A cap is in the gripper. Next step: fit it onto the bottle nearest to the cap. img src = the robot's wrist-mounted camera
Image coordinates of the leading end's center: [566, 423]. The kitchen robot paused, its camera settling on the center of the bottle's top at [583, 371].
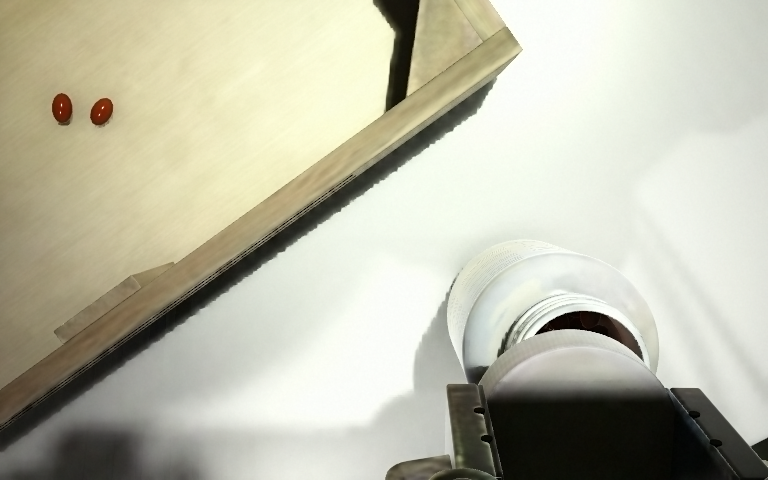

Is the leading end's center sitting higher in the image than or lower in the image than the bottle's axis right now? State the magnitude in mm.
1.6 mm lower

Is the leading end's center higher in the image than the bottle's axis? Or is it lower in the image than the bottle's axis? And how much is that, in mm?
1.6 mm lower

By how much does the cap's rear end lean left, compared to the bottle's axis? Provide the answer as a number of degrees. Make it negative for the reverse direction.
0.6
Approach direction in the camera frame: [0.00, -0.07, 1.00]
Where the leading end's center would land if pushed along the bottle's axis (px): [531, 378]

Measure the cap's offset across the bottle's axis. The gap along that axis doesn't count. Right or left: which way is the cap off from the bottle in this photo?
It's off to the left.

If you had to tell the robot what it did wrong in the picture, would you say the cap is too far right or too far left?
I'd say it's too far left.
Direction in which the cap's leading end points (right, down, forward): [0.01, -0.16, 0.99]

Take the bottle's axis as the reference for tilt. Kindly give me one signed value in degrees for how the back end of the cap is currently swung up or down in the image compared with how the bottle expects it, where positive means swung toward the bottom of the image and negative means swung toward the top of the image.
+5.5°

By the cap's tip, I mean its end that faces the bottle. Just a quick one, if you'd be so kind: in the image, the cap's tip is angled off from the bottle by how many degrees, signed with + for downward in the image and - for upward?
-5.5°
